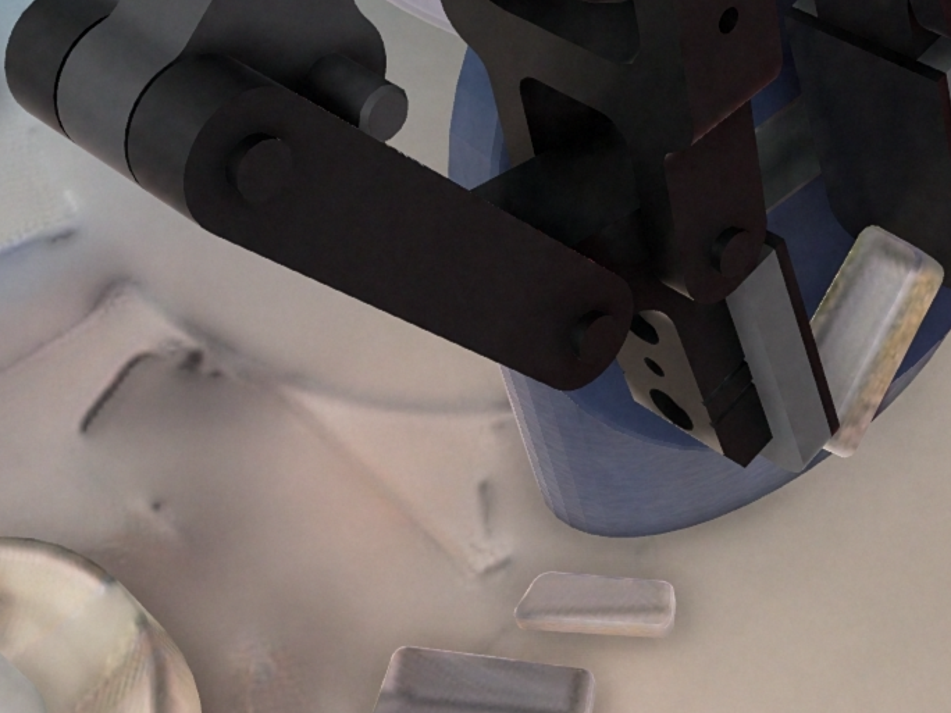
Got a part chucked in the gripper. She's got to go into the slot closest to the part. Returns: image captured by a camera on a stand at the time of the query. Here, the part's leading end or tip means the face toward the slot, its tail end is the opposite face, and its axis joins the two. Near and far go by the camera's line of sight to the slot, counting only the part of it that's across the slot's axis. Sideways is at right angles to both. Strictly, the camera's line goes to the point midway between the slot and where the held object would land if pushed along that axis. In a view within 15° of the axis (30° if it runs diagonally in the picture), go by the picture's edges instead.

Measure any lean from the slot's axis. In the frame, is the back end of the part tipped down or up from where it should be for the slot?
up
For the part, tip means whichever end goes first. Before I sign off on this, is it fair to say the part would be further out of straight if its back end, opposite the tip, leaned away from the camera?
Yes
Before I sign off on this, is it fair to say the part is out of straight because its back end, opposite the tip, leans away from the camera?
Yes
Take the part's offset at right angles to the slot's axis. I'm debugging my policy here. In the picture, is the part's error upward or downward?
Downward
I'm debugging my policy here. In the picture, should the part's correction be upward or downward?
Upward
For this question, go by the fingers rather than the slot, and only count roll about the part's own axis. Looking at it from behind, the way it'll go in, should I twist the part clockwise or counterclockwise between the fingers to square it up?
clockwise
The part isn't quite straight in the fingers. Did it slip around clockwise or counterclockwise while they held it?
It slipped around counterclockwise, 27 degrees.
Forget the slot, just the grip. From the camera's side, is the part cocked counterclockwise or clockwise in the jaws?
counterclockwise
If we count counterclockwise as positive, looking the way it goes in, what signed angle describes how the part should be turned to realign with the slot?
-28°
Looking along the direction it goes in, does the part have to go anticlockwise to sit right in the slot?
No
